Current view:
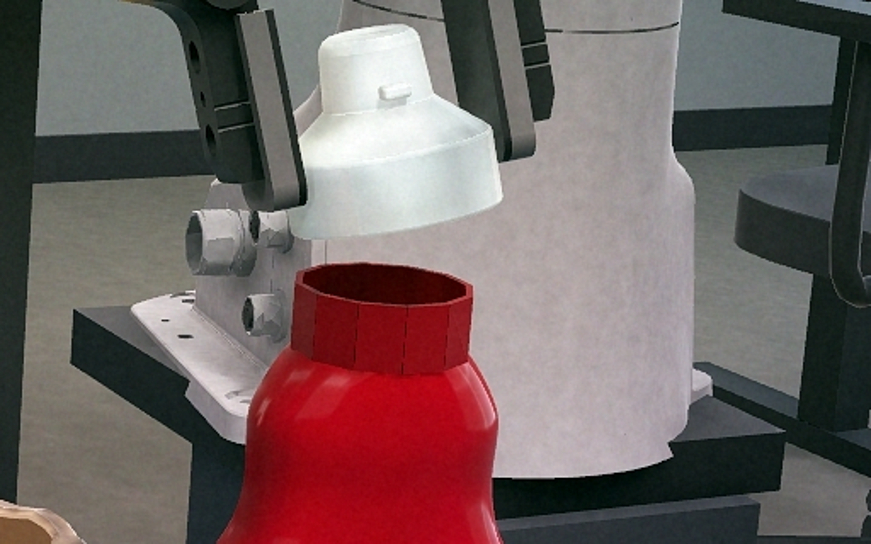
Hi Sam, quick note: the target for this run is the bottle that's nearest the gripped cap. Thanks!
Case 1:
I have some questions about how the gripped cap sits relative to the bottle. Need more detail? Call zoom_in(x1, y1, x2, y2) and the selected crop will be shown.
zoom_in(140, 0, 570, 430)
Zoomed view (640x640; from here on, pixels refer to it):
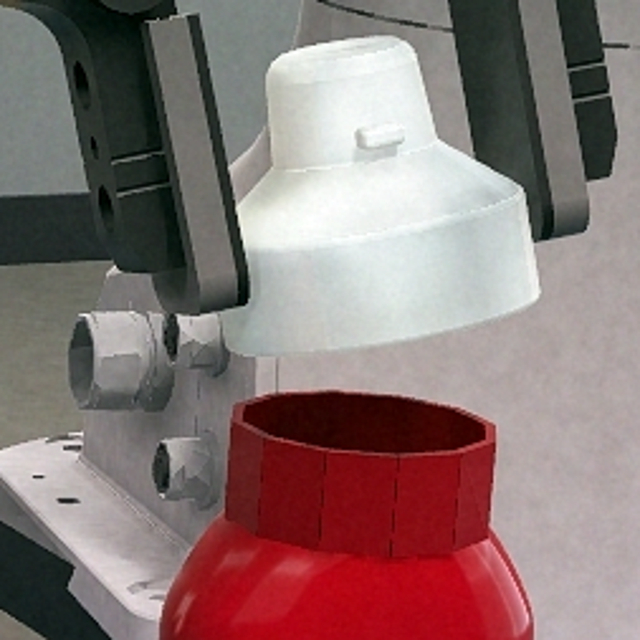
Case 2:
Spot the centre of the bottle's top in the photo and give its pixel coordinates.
[363, 422]
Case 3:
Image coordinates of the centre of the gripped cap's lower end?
[383, 322]
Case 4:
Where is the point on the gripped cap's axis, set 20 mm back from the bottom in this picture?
[358, 171]
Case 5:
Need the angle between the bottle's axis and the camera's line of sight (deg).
77
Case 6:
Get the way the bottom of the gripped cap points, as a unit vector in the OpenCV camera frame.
[0.16, 0.97, 0.17]
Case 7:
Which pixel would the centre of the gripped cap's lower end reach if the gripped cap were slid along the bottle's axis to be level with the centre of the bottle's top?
[374, 428]
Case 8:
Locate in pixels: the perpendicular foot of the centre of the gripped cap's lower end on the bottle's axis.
[372, 317]
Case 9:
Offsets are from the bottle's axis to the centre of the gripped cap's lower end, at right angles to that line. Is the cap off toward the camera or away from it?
toward
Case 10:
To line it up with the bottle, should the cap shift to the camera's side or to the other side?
the other side
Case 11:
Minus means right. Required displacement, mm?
1.5 mm
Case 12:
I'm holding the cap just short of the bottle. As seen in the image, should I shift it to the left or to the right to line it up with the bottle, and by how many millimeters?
To the left, 1.5 mm
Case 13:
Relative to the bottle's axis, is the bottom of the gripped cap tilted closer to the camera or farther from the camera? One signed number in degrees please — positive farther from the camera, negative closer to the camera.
-3
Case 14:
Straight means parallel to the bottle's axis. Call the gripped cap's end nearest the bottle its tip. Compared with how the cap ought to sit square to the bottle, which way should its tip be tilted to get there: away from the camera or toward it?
Away from the camera
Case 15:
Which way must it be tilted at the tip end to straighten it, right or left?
left
